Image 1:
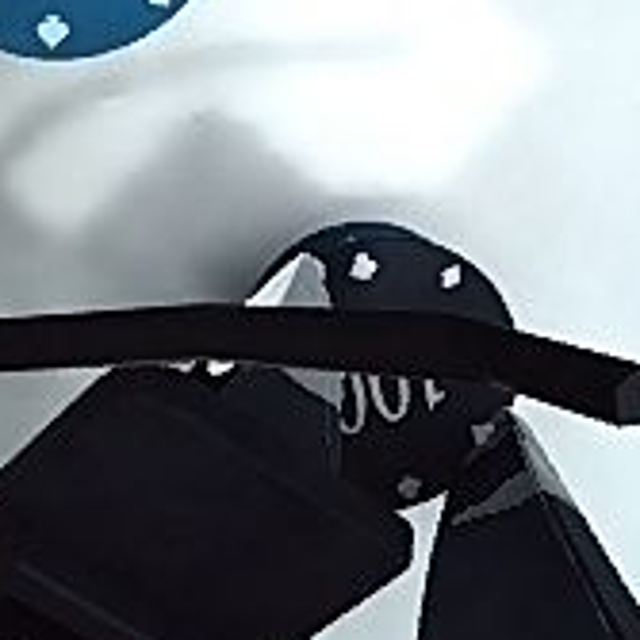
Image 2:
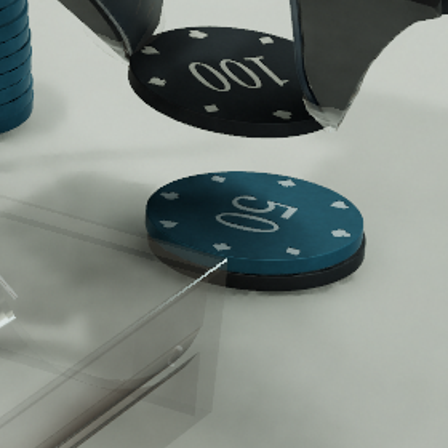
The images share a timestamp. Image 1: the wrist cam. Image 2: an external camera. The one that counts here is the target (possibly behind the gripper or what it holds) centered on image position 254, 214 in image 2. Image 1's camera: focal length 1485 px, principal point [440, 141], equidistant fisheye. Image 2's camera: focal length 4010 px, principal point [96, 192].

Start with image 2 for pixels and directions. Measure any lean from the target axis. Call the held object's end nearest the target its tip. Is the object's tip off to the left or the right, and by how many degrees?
The left, 4°

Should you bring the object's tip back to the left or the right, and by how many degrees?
The right, 4°

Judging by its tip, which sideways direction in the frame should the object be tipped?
Right

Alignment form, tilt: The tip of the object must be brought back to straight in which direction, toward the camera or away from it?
The tip must be brought back 3° toward the camera.

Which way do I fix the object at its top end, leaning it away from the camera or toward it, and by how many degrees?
Away from the camera, 3°

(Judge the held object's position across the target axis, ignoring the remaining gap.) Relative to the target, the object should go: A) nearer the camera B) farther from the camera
A

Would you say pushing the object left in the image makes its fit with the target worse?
Yes

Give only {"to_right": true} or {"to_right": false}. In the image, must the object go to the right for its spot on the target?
{"to_right": true}
